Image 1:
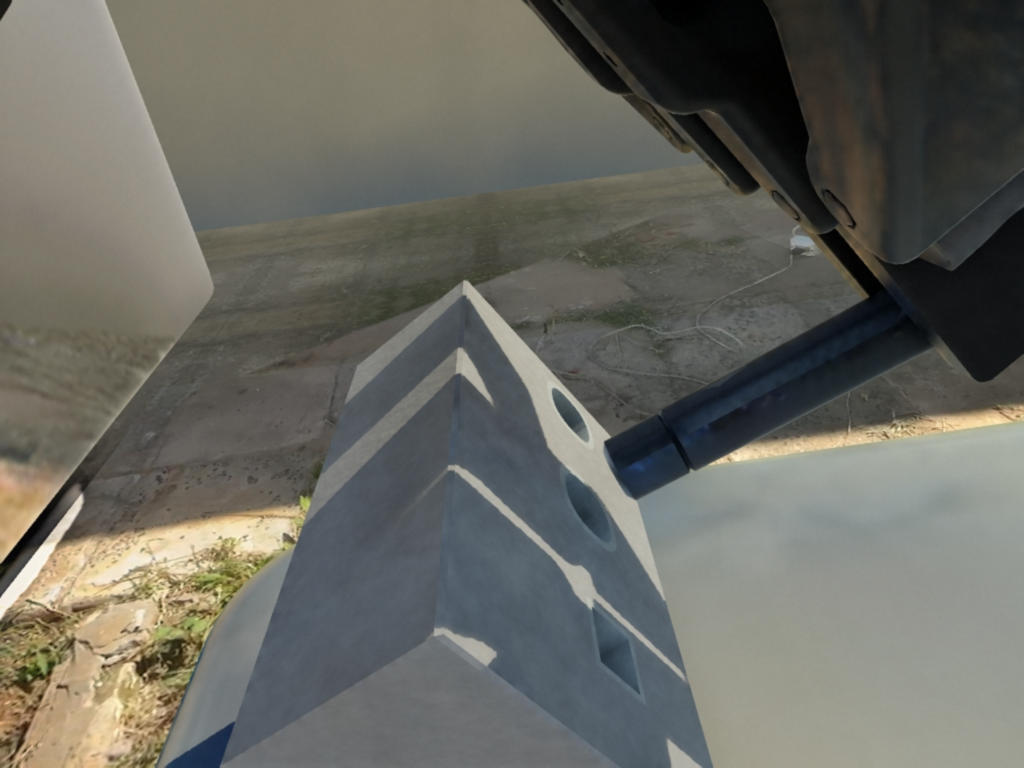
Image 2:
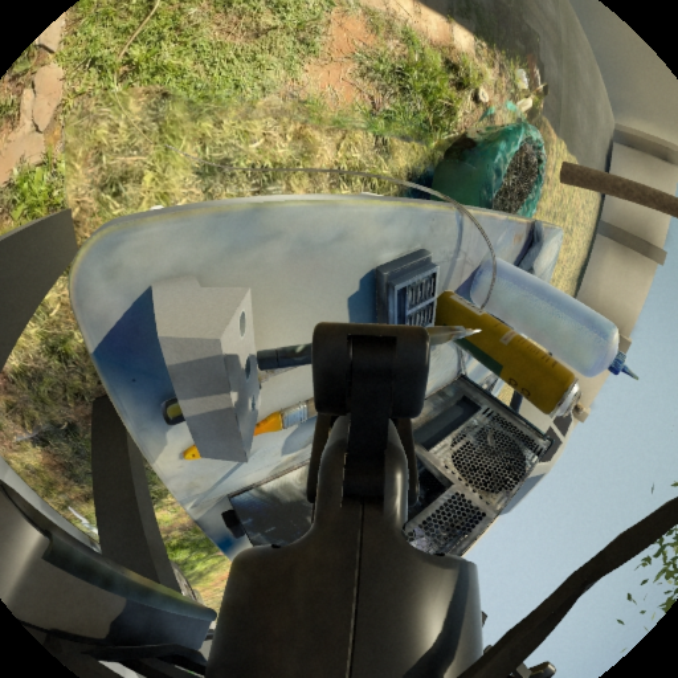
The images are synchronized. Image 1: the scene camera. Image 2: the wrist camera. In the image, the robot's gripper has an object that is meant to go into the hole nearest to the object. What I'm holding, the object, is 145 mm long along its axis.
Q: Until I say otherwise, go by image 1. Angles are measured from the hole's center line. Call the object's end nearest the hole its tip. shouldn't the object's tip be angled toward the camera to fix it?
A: no
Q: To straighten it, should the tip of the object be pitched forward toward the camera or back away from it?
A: The tip should be pitched back away from the camera.
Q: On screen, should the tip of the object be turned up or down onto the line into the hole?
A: down
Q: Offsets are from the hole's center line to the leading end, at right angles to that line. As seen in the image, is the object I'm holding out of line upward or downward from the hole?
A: upward
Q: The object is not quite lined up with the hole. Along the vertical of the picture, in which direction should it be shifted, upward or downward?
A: Downward
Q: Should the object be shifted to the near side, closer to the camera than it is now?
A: Yes
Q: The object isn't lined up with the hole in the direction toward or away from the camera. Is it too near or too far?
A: Too far
